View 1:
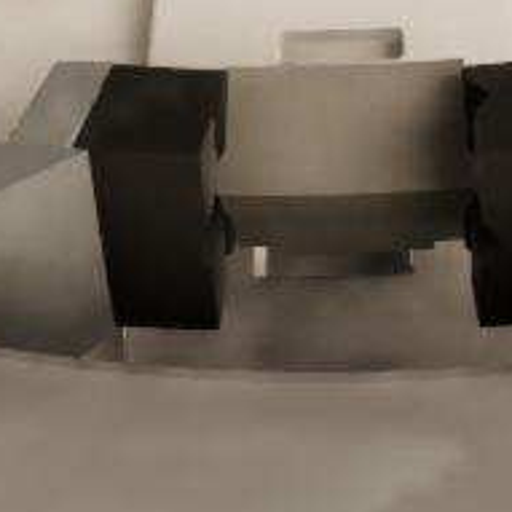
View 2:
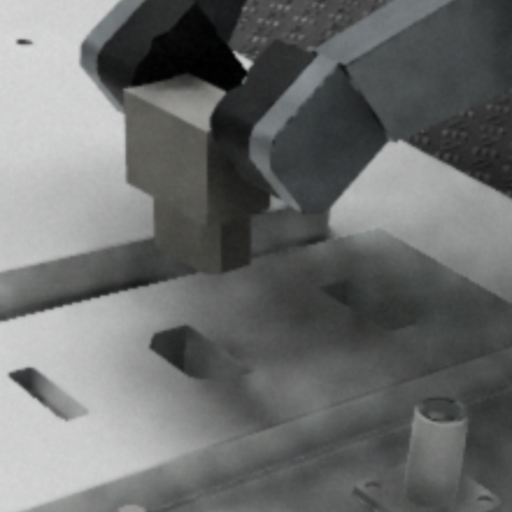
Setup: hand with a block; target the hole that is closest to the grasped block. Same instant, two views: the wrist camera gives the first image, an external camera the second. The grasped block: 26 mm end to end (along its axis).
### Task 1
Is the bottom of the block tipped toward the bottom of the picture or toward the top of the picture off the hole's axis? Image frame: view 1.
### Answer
Down
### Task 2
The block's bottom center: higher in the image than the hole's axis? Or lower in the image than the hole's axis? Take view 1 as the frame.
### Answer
Lower
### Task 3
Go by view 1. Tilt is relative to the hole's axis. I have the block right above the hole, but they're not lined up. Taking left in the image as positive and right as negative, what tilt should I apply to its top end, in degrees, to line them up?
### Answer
2°
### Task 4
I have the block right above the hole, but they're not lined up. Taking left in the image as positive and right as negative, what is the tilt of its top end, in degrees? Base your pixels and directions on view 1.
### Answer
-2°
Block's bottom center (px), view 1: (351, 217)
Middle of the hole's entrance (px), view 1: (332, 238)
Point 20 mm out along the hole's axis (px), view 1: (319, 198)
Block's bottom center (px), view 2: (198, 252)
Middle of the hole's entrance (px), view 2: (195, 354)
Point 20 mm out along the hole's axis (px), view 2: (204, 243)
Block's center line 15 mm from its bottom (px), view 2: (197, 166)
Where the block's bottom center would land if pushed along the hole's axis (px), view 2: (191, 344)
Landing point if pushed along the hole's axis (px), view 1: (358, 248)
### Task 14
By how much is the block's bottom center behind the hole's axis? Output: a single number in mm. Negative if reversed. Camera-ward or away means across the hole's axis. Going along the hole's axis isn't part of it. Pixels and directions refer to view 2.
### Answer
3.3
